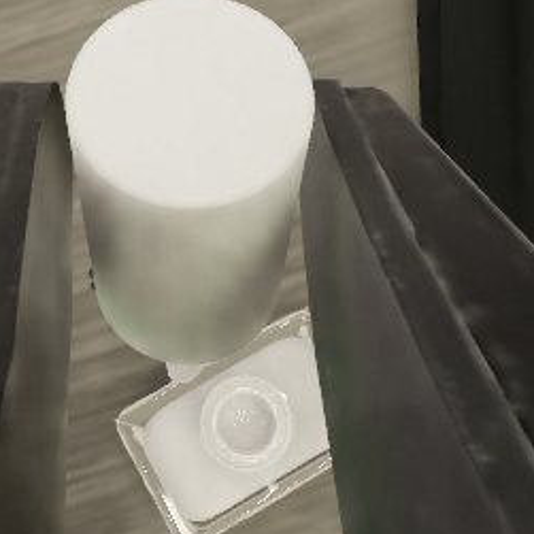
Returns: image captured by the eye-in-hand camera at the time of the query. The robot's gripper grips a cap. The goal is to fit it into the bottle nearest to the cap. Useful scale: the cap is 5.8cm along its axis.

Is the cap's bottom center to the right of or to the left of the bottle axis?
Left
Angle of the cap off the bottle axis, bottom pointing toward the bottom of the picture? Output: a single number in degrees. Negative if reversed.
13
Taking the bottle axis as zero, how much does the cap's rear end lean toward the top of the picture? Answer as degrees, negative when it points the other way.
13
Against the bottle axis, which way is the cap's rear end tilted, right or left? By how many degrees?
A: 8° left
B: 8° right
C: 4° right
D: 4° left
C
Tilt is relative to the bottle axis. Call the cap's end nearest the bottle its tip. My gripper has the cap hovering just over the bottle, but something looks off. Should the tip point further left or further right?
Further right.
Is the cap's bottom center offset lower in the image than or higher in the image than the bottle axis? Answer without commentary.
Higher
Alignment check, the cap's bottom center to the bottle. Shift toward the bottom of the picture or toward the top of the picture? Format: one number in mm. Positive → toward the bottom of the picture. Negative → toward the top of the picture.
4
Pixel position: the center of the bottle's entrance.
(245, 423)
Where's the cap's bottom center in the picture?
(185, 372)
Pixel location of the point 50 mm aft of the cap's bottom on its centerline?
(188, 146)
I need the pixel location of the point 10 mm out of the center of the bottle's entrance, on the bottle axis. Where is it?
(245, 420)
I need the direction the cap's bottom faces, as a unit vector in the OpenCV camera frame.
[0.04, 0.55, 0.84]
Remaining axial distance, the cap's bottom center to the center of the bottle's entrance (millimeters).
Can't tell exactly from nearly end-on: probably 24 to 41 mm. A side view would settle it.
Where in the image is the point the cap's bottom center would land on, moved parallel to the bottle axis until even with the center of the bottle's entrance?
(198, 387)
